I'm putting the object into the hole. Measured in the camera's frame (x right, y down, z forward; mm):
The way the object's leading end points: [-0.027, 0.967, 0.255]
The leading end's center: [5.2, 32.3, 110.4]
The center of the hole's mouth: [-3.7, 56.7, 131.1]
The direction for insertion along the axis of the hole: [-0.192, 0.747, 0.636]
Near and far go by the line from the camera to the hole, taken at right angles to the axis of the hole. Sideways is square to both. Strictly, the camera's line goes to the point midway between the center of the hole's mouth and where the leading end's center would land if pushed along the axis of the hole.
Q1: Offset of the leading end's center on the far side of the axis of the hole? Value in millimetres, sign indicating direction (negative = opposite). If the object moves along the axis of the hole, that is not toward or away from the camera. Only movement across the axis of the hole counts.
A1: +1

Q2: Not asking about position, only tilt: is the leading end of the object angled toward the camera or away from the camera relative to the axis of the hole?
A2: toward

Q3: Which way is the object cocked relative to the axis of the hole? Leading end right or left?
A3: right

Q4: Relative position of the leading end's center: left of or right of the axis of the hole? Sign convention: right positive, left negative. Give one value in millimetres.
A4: +2
